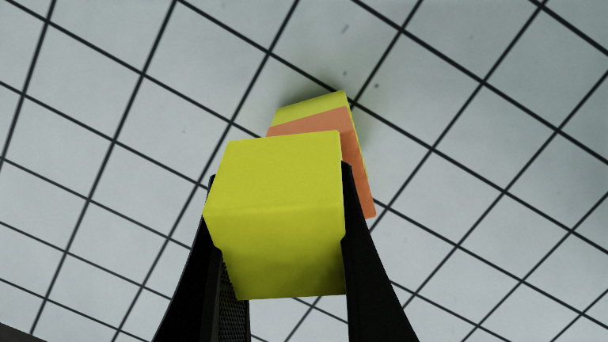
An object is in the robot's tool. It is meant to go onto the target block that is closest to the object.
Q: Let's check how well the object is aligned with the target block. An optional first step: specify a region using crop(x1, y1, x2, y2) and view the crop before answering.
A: crop(160, 30, 430, 300)
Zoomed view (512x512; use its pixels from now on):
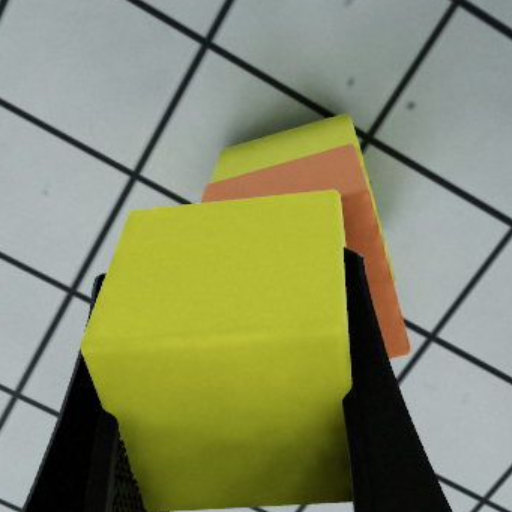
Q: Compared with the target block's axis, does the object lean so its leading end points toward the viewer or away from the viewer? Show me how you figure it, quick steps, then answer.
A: Leading end at [249, 283]
30 mm back along its center line: [234, 410]
If it were straight, that would be at [239, 373]
The difference has a component of 39.6 px away from the viewer
At about 6.06 px/mm, that's 39.6 / 6.06 = 6.5 mm
Its back end leans asin(6.5 / 30) = 13° that way, so its leading end points toward the viewer
Answer: toward
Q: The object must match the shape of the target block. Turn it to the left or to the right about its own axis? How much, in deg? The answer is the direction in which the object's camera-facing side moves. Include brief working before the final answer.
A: Across its leading end, its midline runs from [152, 292] to [349, 275]
Matched to the target block, that would run from [157, 303] to [347, 262]
So it's rolled about 9° to the right
Answer: 9° left
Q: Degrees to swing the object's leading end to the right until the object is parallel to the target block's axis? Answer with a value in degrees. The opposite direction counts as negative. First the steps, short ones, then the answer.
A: Leading end at [249, 283]
30 mm back along its center line: [234, 410]
If it were straight, that would be at [239, 373]
The difference has a component of 5.5 px to the left
At about 7.07 px/mm, that's 5.5 / 7.07 = 0.8 mm
Its back end leans asin(0.8 / 30) = 2° that way, so its leading end points to the right
Answer: -2
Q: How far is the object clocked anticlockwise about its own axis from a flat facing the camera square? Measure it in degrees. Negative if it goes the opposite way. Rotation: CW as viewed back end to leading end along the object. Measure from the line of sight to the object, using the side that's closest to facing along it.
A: 15
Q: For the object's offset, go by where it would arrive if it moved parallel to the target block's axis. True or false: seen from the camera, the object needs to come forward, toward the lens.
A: False
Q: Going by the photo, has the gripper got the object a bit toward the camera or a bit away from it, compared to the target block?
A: A bit toward the camera, 5.9 mm.
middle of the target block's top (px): [302, 299]
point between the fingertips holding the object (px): [238, 281]
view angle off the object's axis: 37°
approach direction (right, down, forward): [0.02, -0.40, 0.92]
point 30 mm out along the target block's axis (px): [305, 386]
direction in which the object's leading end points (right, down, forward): [0.05, -0.59, 0.81]
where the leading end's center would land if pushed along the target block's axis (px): [251, 268]
